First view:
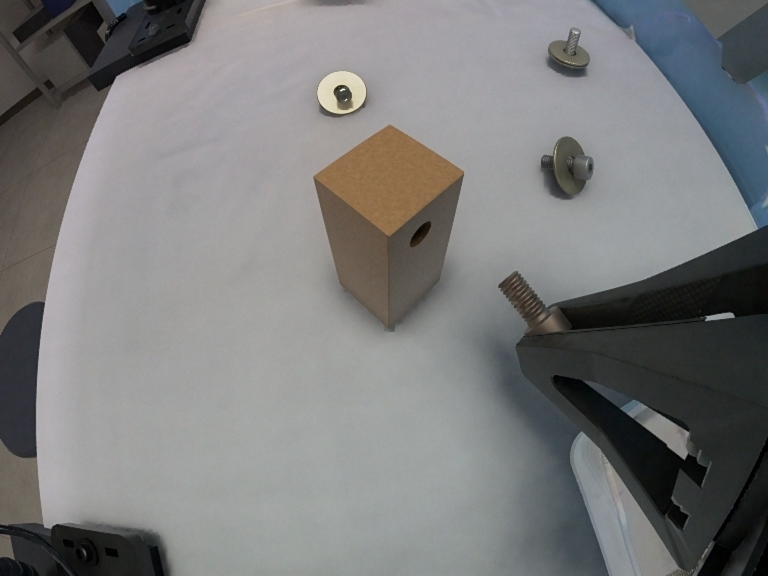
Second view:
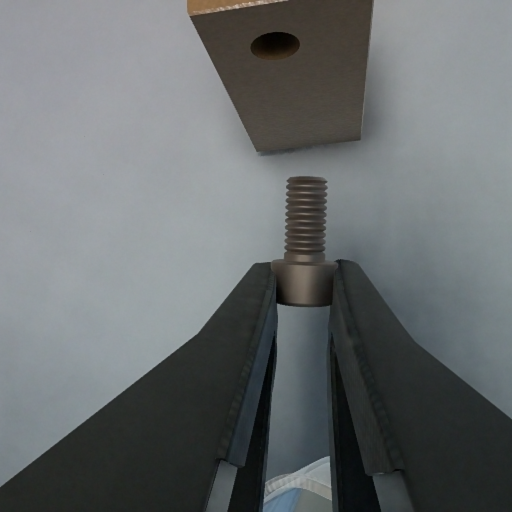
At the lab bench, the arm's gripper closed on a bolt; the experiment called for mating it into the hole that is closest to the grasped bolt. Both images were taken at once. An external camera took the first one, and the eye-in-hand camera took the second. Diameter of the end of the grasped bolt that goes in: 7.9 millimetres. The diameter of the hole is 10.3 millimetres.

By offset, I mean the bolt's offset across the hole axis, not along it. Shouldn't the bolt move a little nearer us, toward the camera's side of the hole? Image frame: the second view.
No
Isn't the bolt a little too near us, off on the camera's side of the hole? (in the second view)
Yes
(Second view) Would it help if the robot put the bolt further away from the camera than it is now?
Yes
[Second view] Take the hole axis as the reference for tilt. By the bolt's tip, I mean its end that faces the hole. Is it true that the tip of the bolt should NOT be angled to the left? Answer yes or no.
no
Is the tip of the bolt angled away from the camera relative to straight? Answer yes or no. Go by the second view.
no
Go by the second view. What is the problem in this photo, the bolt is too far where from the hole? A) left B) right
B
